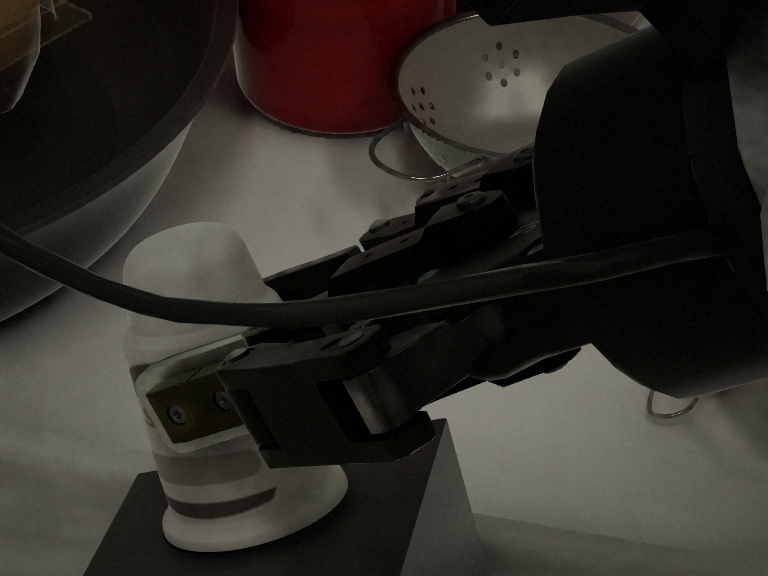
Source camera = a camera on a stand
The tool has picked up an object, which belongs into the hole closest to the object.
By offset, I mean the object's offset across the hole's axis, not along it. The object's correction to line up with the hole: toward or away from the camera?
Away

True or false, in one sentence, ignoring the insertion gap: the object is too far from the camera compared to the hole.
False, it is not too far from the camera.
